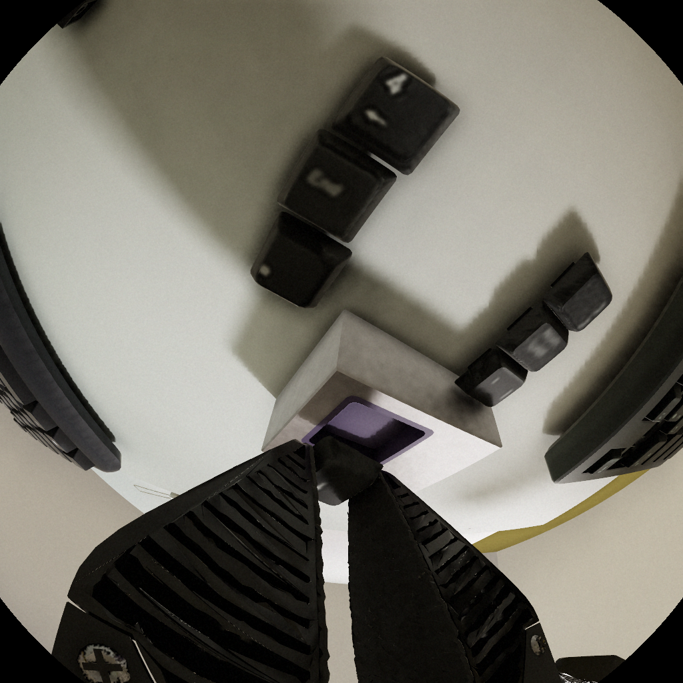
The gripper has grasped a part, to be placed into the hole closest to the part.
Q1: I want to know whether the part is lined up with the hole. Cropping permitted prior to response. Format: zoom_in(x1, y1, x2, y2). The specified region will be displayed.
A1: zoom_in(190, 260, 500, 570)
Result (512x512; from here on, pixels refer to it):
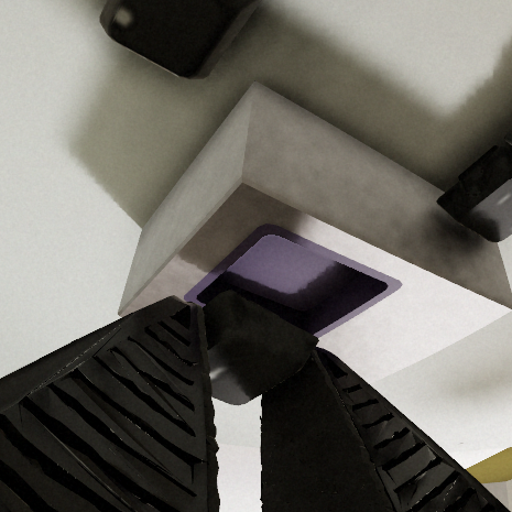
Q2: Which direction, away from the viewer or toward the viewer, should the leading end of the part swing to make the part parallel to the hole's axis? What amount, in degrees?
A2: 12.0° toward
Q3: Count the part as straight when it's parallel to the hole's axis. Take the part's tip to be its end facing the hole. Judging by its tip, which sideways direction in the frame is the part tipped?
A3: Left
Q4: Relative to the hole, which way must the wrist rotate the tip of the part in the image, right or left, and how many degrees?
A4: Right, 6.9 degrees
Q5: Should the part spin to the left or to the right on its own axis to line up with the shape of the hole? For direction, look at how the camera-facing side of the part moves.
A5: left
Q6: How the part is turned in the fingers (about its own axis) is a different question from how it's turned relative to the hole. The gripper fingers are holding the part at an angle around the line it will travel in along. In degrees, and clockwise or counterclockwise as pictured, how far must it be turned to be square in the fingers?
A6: 9.8 degrees, counterclockwise
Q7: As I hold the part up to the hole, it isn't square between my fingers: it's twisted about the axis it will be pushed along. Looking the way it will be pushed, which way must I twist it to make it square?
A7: Counterclockwise
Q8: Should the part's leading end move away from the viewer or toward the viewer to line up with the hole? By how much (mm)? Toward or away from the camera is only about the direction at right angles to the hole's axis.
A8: 2.2 mm away
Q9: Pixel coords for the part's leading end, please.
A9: (234, 320)
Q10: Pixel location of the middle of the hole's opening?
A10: (289, 294)
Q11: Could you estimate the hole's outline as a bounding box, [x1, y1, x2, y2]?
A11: [192, 231, 392, 339]
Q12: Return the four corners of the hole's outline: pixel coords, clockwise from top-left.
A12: (192, 299), (269, 231), (392, 285), (304, 339)
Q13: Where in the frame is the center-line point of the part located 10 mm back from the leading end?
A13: (235, 373)
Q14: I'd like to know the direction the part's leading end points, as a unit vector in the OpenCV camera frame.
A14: [-0.04, -0.46, 0.89]
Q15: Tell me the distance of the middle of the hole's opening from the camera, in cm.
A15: 8.1 cm
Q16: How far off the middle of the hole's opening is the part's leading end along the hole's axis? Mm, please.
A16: 6.8 mm
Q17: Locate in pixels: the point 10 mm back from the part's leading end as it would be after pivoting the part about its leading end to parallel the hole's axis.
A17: (226, 379)
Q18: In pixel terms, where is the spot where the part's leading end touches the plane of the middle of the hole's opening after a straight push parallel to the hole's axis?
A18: (238, 283)
